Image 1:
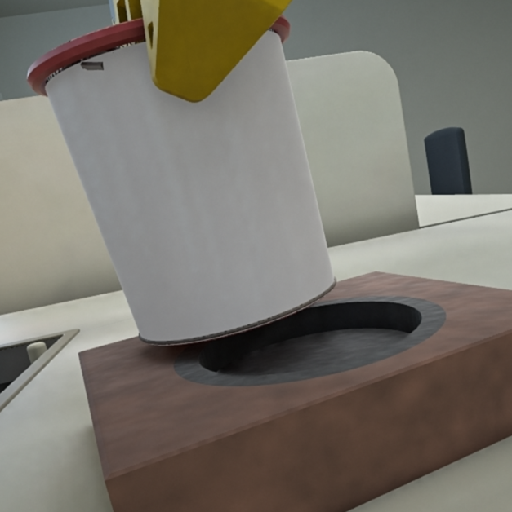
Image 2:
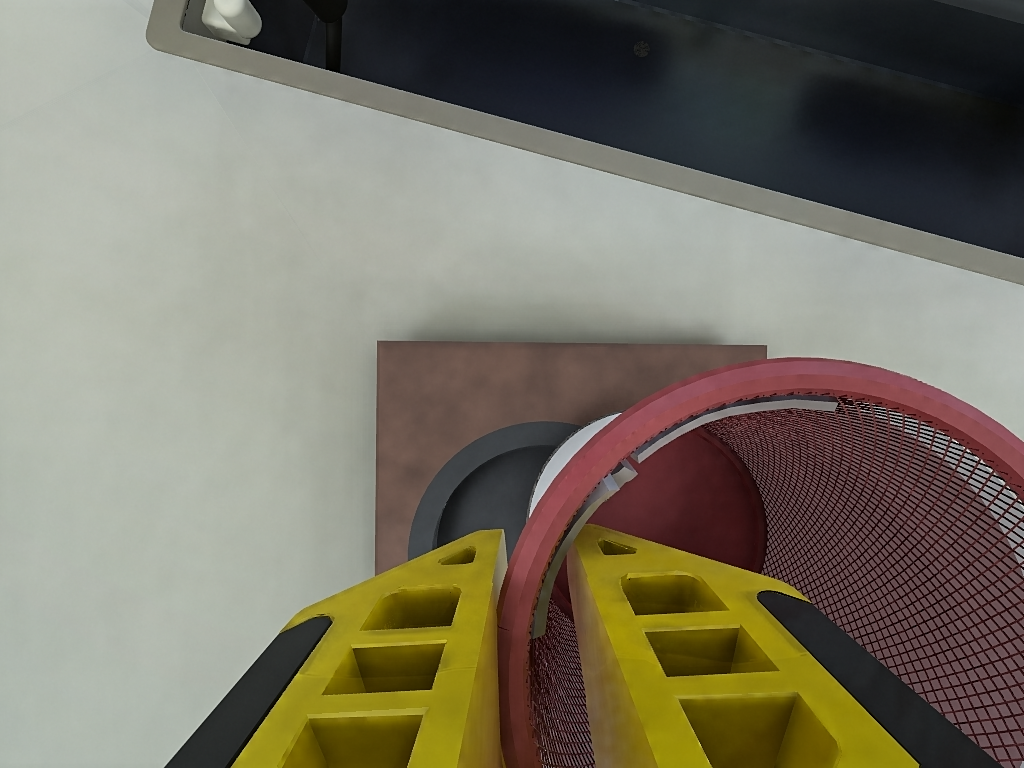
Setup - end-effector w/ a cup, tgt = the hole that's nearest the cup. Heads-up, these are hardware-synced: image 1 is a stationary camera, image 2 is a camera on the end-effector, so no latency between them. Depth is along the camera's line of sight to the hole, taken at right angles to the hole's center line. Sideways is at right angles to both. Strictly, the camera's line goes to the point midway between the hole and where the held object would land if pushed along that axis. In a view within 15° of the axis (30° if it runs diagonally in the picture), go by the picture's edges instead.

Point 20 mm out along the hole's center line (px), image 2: (548, 582)
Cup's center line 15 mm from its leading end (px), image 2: (658, 539)
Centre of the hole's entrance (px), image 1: (309, 332)
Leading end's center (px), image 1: (240, 308)
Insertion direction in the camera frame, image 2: [0.02, -0.01, 1.00]
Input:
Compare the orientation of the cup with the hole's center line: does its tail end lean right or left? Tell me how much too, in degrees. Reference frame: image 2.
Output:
2° right
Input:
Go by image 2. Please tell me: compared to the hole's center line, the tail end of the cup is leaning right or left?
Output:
Right
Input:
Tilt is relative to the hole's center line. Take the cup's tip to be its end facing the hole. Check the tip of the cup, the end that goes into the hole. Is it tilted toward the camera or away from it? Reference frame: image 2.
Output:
Away from it
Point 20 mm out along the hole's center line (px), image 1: (299, 278)
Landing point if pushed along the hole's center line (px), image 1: (245, 328)
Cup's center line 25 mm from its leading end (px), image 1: (222, 248)
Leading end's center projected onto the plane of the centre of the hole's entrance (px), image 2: (640, 521)
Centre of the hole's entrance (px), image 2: (545, 559)
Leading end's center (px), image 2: (646, 528)
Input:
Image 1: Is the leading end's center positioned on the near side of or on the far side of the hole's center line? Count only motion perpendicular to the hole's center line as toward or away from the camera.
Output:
Far side
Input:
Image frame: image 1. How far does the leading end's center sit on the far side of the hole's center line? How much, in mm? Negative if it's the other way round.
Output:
26.9
